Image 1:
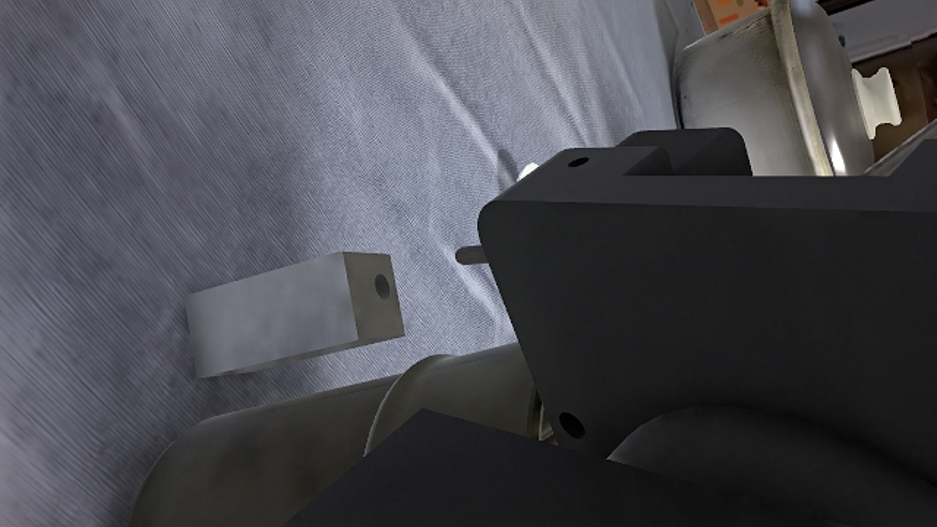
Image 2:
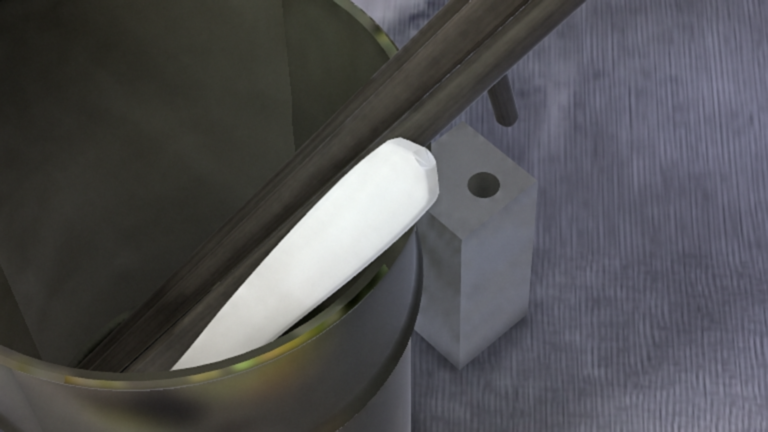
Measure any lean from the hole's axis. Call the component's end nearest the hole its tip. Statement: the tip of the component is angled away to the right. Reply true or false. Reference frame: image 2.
true
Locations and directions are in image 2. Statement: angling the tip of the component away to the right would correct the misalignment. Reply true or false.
false
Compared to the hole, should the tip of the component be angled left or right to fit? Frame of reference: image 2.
Left.
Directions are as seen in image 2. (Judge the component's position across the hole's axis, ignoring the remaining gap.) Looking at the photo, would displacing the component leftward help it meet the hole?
Yes
